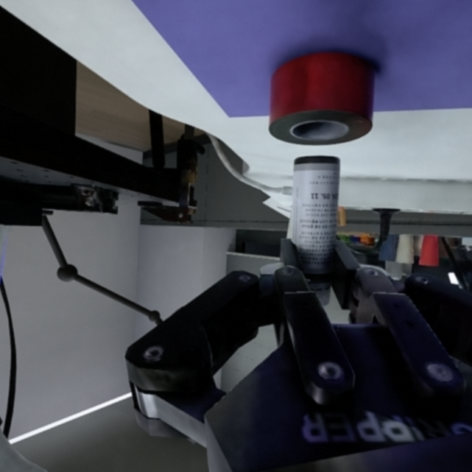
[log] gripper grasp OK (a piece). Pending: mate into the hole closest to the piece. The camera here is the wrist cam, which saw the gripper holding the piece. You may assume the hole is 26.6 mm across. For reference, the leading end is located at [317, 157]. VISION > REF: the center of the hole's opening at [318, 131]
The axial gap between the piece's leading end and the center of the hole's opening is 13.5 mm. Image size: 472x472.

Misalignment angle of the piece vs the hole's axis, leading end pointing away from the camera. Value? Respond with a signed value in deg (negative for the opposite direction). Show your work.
If it were straight, the piece would be seen about 76° from end-on
It's seen about 84° from end-on
Its back end leans 84 - 76 = 8° further from the camera, so its leading end points nearer to the camera
Answer: -8
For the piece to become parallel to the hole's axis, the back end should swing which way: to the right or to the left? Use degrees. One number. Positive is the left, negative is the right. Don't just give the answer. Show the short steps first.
Leading end at [317, 157]
50 mm back along its center line: [312, 252]
If it were straight, that would be at [311, 253]
The difference has a component of 1.2 px to the right
At about 1.89 px/mm, that's 1.2 / 1.89 = 0.6 mm
Its back end leans asin(0.6 / 50) = 1° that way, so its leading end points to the left
Answer: 1
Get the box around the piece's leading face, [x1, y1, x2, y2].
[294, 155, 340, 160]
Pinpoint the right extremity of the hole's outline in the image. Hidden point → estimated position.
[345, 130]
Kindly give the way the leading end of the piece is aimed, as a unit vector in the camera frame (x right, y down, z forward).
[0.01, -0.98, -0.18]
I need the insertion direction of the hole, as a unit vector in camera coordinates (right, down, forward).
[0.05, -1.00, -0.05]
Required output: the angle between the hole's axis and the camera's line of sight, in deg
72°
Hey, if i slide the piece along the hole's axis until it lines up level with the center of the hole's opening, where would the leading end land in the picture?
[318, 131]
